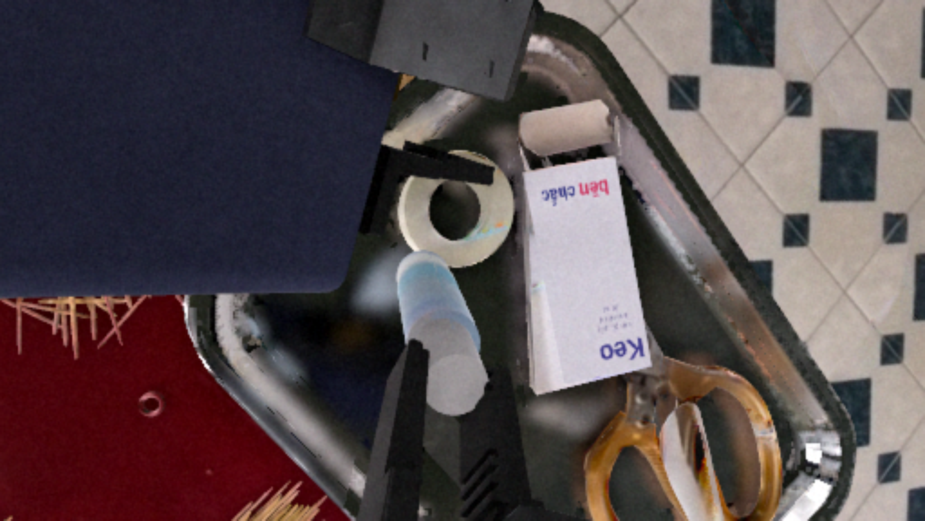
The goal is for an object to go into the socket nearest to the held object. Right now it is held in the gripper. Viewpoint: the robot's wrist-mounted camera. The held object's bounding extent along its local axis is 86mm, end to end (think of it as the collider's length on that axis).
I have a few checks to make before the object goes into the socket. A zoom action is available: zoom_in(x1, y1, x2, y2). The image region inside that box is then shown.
zoom_in(280, 90, 570, 380)
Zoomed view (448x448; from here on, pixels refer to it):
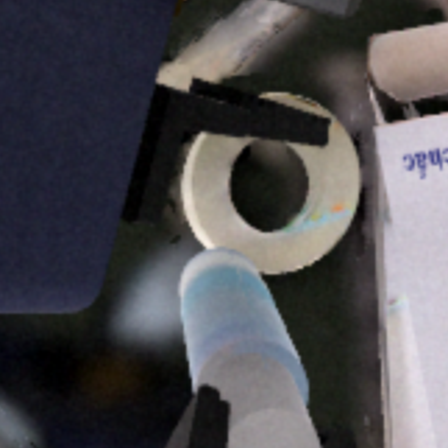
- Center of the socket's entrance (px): [277, 183]
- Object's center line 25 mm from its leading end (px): [230, 321]
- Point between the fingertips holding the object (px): [259, 440]
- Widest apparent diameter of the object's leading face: 81 px
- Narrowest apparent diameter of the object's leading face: 79 px
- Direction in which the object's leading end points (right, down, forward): [-0.16, -0.28, 0.94]
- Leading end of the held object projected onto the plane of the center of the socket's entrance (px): [213, 284]
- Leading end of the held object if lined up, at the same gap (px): [286, 181]
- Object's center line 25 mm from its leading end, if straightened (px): [240, 296]

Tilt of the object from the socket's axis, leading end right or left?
Right

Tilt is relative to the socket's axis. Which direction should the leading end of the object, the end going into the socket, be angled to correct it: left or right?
left

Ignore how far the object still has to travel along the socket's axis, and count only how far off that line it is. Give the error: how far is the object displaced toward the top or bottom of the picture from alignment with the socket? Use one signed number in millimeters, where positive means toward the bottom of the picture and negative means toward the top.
+27 mm

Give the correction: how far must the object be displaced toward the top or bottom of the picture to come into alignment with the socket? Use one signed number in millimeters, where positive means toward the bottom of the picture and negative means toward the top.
-27 mm

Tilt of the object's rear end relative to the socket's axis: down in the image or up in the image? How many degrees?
13° down

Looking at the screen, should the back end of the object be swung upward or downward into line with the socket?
upward
